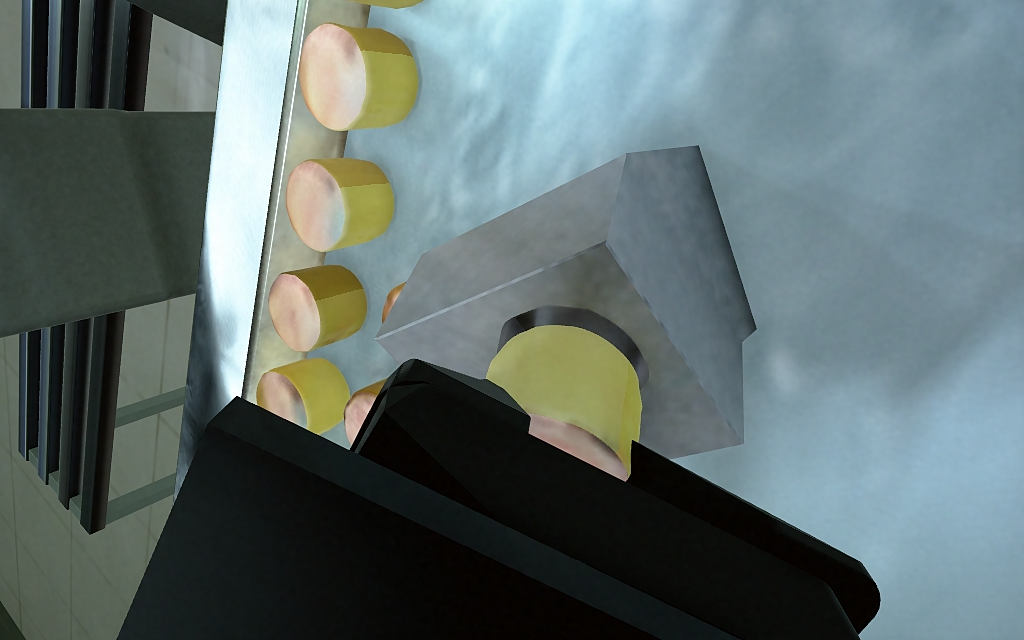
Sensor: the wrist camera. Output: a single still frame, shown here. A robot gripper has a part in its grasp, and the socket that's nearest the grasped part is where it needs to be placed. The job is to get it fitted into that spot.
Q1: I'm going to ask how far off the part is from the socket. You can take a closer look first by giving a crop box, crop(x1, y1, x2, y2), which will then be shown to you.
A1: crop(440, 220, 730, 510)
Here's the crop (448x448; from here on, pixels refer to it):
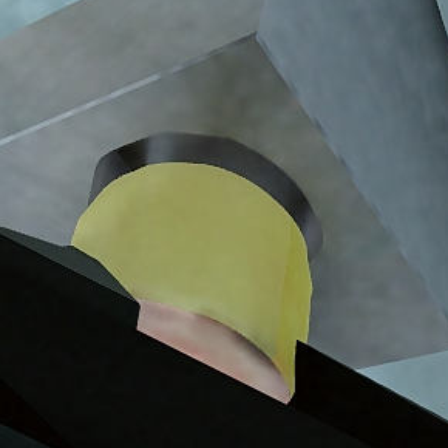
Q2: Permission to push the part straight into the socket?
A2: Yes. It's lined up and straight, so push it straight in.
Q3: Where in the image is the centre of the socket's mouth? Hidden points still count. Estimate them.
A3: (201, 220)
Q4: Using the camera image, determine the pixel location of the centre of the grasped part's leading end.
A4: (198, 231)
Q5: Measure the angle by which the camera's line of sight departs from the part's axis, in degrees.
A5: 46°
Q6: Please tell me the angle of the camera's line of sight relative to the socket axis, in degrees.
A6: 46°
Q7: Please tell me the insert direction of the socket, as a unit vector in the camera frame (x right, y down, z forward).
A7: [0.23, -0.65, 0.72]
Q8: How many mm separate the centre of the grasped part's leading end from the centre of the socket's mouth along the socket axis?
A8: 2.3 mm
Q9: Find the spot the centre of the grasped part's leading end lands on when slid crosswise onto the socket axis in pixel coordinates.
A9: (199, 229)
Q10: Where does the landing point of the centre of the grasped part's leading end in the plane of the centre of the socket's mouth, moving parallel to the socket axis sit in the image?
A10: (201, 221)
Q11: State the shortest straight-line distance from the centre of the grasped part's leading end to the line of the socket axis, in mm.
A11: 0.4 mm
